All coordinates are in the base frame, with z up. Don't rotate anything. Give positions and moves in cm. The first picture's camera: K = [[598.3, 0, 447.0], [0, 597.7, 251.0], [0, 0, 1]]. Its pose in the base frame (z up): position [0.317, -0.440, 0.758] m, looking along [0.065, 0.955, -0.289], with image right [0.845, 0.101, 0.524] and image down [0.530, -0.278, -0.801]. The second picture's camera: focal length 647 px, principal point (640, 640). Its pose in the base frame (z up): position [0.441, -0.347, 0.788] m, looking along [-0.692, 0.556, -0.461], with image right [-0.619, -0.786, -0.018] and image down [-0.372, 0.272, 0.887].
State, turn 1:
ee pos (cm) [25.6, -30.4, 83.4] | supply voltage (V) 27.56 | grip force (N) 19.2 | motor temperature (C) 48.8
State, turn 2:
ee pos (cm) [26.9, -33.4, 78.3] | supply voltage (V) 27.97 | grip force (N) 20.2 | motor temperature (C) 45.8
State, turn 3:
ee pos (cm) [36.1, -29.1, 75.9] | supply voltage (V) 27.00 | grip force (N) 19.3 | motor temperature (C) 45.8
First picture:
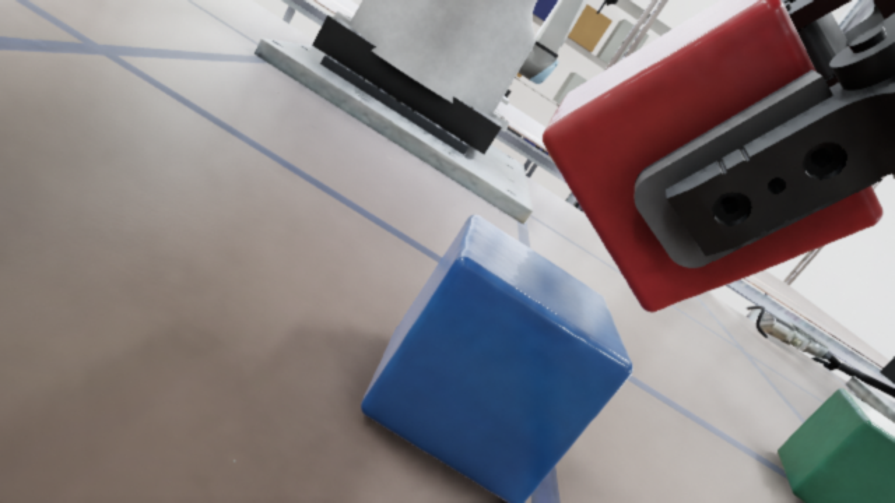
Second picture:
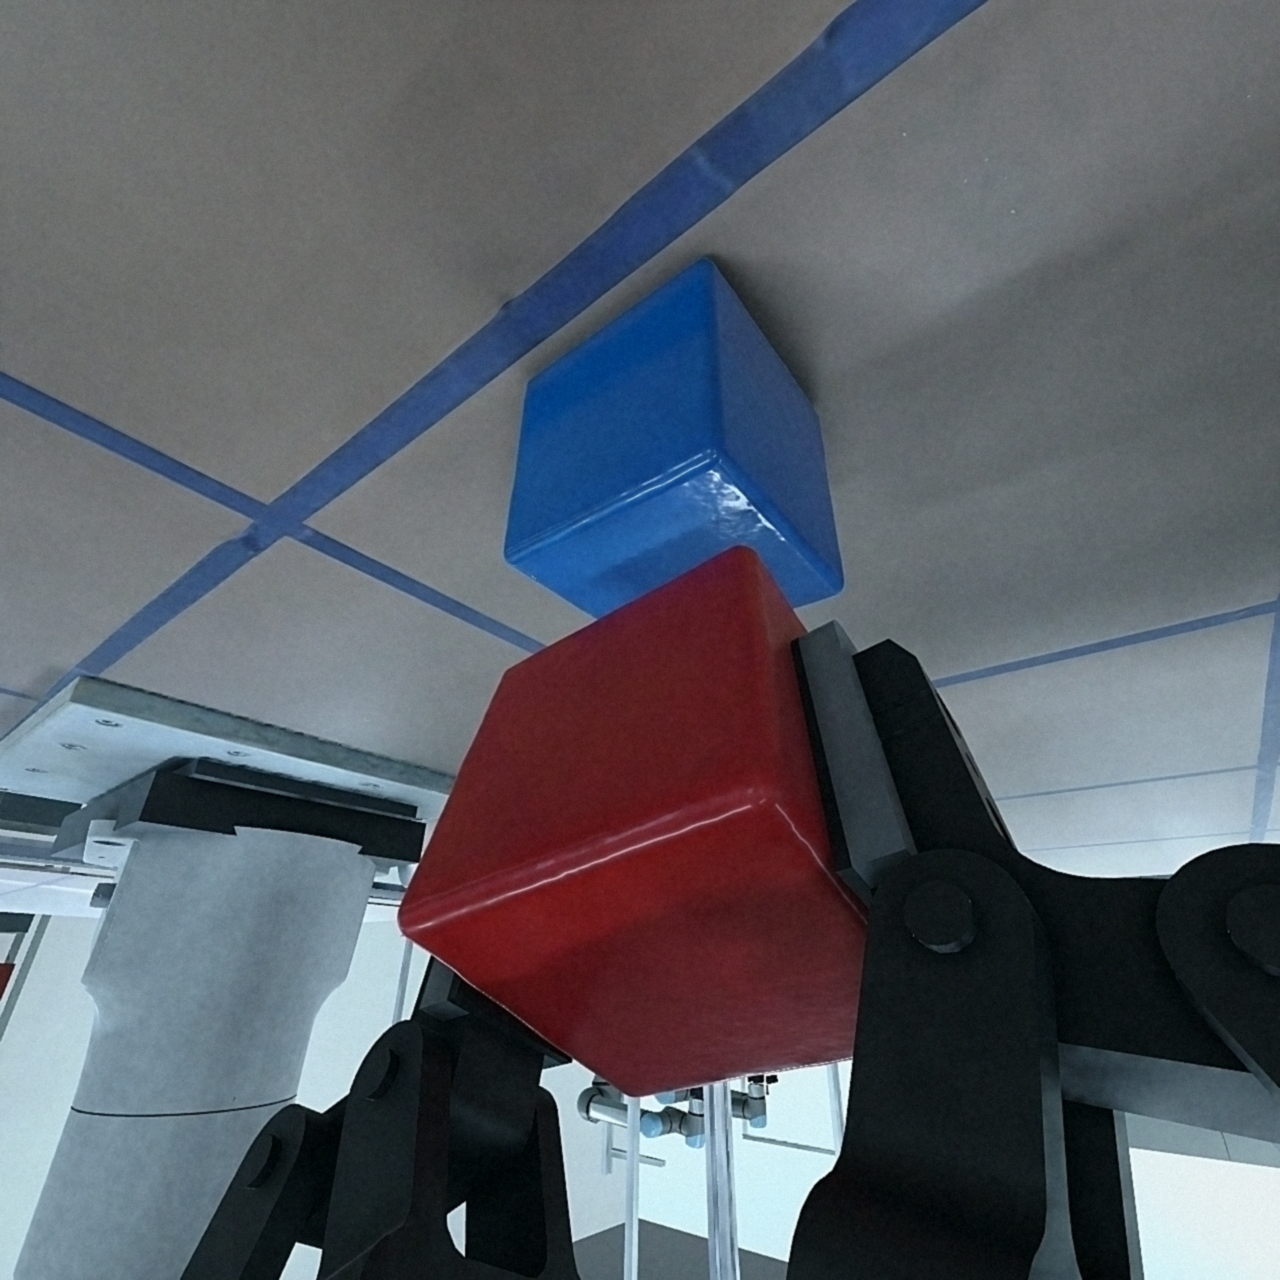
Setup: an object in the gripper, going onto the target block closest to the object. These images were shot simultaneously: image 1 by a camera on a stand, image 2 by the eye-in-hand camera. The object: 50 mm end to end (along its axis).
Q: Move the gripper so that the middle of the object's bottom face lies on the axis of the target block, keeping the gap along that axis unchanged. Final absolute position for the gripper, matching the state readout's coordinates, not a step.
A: [36.2, -28.9, 75.9]
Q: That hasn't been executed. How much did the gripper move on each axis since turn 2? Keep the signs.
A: [9.2, 4.3, -2.4]
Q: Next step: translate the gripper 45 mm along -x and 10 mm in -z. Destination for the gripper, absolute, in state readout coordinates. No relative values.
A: [31.6, -29.1, 74.9]
